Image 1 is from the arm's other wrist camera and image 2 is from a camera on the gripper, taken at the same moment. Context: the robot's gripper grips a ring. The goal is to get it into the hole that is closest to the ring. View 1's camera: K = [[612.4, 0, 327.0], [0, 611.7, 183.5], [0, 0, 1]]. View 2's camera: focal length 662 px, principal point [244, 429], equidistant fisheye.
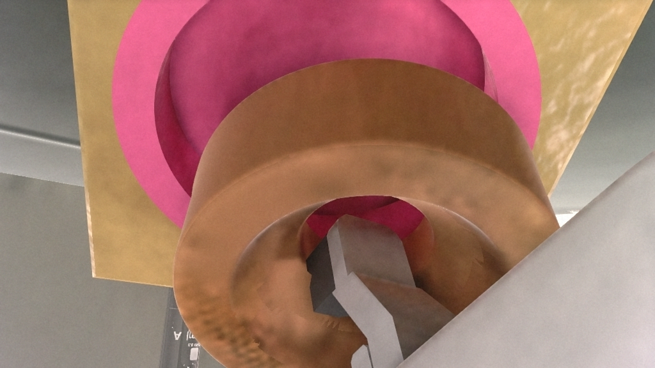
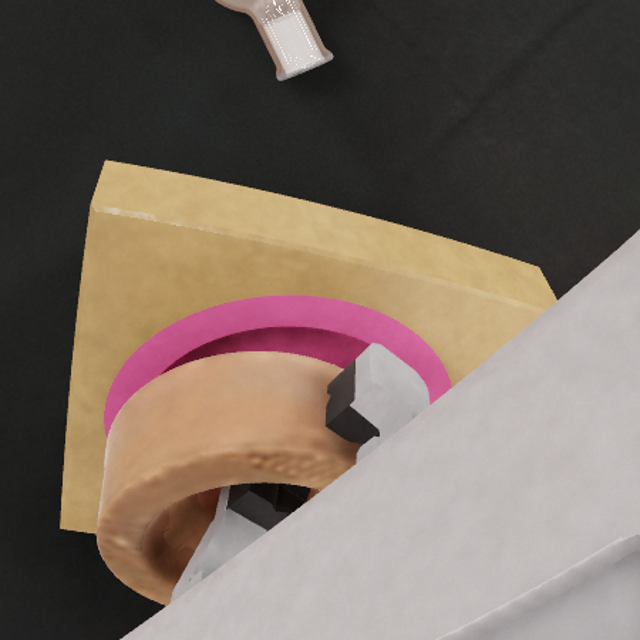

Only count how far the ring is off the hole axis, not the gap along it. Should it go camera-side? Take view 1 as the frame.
Yes.

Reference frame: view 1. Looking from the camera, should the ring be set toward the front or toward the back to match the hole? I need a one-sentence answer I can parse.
It should be set toward the front.

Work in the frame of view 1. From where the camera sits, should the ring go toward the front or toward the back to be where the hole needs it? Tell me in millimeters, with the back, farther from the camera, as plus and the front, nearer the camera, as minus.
-9.7 mm

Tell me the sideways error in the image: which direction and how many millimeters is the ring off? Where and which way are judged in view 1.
Right, 9.1 mm
